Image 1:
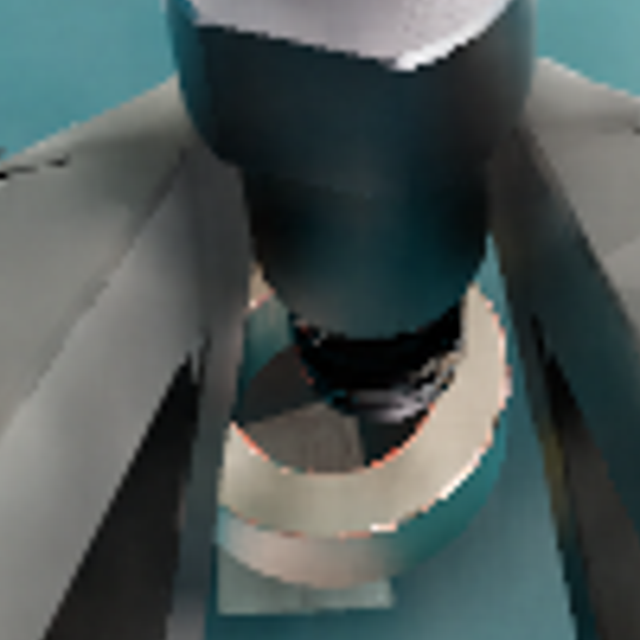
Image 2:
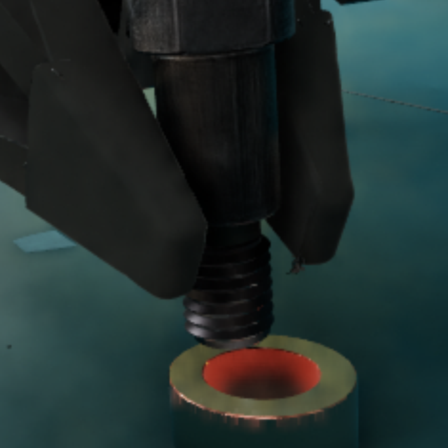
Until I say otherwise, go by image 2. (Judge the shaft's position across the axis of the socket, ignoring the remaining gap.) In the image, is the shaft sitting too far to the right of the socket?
No

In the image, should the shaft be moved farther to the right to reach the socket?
Yes
